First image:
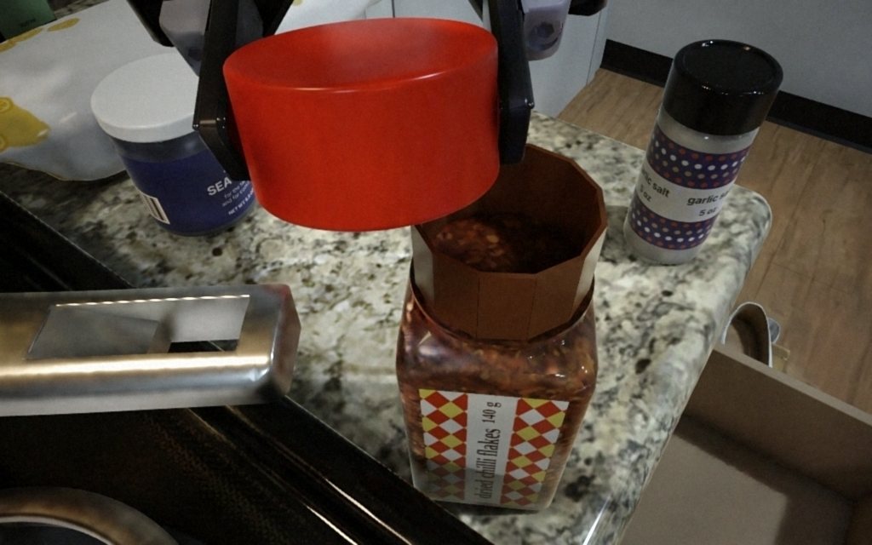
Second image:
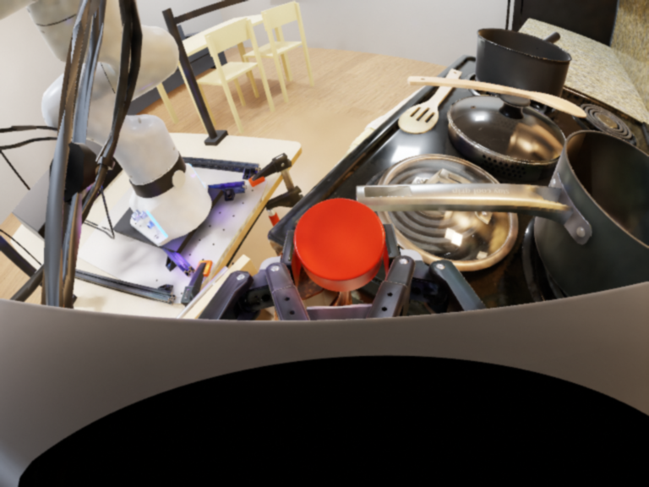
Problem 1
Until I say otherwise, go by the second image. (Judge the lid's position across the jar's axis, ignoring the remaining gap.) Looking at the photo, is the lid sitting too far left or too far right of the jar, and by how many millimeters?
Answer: Too far right, 31 mm
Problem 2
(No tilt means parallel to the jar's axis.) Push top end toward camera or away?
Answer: away
